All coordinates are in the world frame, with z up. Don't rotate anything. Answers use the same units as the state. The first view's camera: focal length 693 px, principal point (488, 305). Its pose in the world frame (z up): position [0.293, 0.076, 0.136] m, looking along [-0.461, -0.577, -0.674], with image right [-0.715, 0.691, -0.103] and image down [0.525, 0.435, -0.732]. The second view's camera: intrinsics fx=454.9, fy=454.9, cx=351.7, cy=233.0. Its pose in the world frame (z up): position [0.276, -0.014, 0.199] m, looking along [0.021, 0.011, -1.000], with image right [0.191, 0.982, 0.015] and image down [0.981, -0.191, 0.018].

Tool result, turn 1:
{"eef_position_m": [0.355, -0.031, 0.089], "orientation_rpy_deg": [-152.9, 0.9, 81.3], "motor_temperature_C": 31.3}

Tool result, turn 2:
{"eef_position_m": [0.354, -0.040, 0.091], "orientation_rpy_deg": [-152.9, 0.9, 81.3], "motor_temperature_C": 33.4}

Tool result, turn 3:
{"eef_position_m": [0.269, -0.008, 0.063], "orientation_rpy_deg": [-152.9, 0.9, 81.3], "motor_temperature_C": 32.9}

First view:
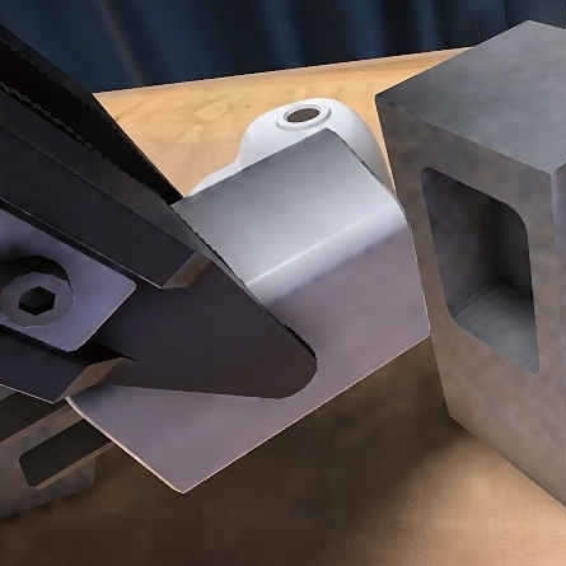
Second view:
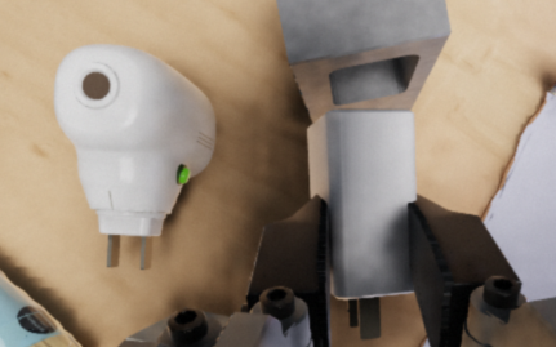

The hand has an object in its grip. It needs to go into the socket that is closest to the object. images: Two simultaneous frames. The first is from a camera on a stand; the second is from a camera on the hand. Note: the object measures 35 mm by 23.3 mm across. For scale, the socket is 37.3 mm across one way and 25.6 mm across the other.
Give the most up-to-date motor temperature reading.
32.9 C
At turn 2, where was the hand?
[0.354, -0.040, 0.091]
